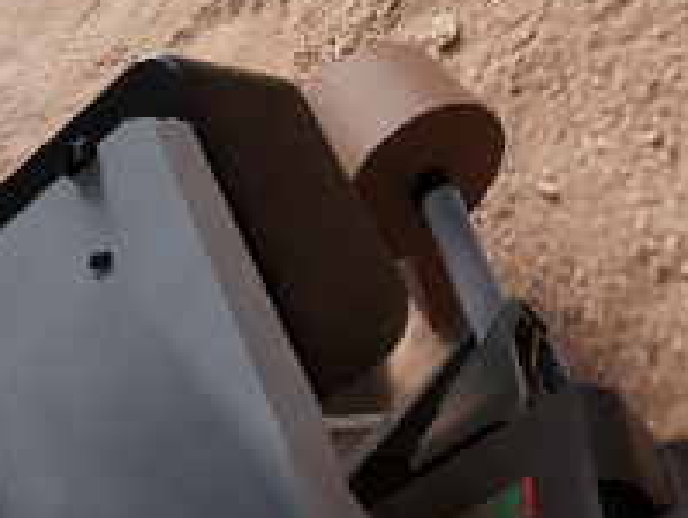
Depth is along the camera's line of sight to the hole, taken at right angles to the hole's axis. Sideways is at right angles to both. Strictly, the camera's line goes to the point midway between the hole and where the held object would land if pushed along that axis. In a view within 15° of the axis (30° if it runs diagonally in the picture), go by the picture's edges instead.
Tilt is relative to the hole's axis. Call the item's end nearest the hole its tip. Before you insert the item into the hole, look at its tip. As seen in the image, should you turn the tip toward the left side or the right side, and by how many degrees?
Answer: The left side, 15 degrees
